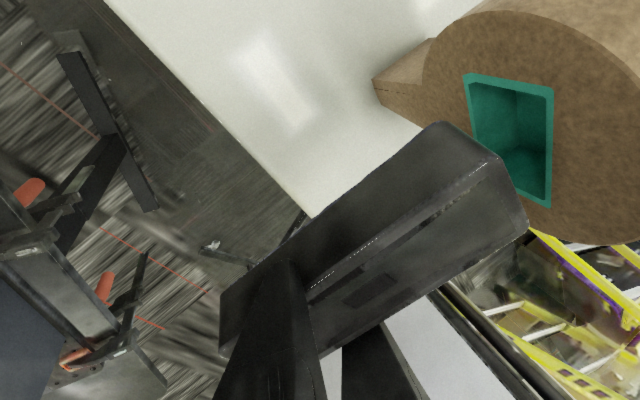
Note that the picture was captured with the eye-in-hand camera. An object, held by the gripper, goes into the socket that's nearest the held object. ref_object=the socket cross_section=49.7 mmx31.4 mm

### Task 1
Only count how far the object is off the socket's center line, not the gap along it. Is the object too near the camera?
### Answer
Yes
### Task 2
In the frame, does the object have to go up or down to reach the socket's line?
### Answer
It has to go up in the frame.
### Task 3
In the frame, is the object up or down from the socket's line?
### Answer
It's down from the line in the frame.
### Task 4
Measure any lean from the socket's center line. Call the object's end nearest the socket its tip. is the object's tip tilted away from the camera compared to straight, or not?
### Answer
no
